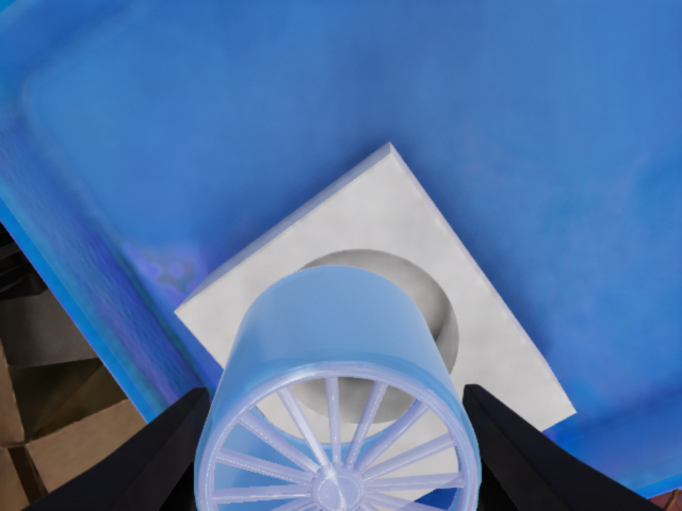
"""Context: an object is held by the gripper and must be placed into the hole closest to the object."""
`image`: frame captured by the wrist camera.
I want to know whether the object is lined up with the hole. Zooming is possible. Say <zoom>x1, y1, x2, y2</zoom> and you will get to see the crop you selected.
<zoom>120, 101, 530, 511</zoom>
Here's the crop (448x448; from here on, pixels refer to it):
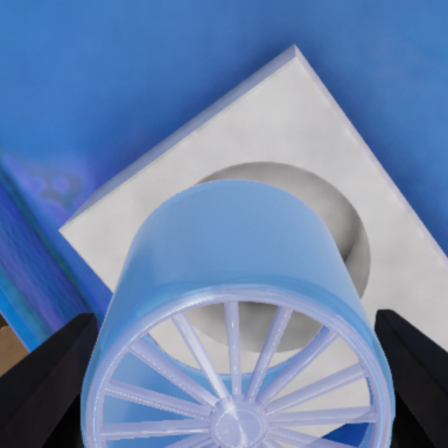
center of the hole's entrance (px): [263, 262]
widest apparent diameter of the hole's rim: 211 px
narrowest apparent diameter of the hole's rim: 190 px
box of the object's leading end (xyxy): [123, 178, 341, 378]
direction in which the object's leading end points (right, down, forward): [-0.03, -0.26, 0.97]
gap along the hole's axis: 21 mm
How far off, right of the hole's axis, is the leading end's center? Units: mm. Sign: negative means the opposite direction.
-7
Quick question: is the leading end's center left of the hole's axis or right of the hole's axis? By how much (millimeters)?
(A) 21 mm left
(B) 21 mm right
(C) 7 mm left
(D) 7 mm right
C
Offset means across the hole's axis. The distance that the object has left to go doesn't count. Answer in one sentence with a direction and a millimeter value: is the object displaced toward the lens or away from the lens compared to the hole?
It is displaced 3 mm toward the lens.
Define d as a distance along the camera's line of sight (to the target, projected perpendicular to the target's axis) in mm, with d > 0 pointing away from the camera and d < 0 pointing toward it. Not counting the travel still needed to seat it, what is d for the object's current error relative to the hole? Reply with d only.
-3
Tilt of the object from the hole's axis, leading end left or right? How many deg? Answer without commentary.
left, 6 degrees
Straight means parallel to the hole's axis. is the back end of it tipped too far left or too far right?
right
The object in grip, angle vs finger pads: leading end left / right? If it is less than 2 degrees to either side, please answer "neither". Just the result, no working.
neither
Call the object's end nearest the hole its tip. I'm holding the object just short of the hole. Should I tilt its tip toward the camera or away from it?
Toward the camera.
